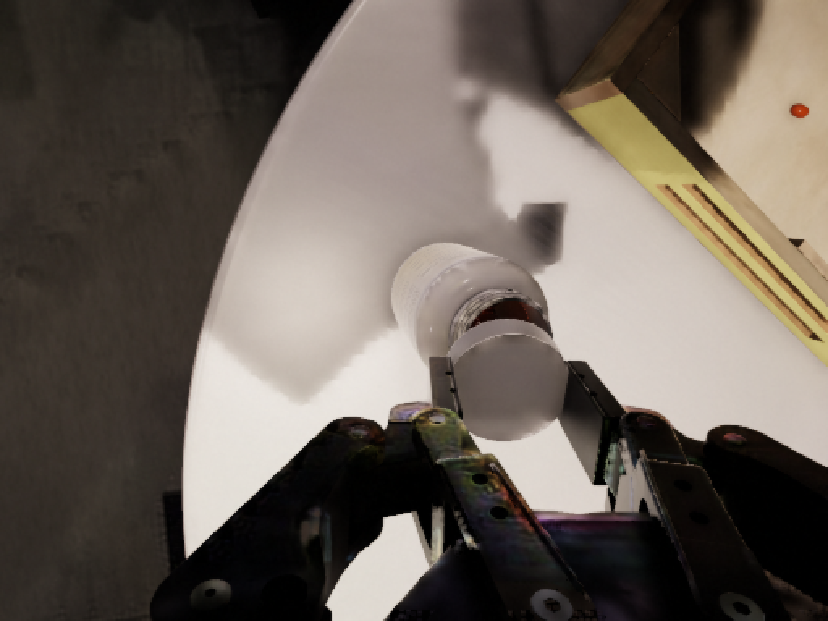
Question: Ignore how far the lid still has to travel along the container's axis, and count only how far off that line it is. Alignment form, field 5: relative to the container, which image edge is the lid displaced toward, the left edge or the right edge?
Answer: Left edge
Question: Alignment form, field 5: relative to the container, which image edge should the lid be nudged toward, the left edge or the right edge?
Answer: Right edge
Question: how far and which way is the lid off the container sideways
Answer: 5.5 mm left
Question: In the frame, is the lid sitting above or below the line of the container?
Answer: Below
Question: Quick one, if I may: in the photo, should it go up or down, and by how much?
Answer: Up, 6.2 mm
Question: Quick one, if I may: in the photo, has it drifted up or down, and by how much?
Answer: Down, 6.2 mm
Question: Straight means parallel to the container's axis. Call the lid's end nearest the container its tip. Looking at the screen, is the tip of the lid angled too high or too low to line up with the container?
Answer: Too high
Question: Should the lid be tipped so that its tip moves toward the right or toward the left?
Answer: Its tip should move toward the left.
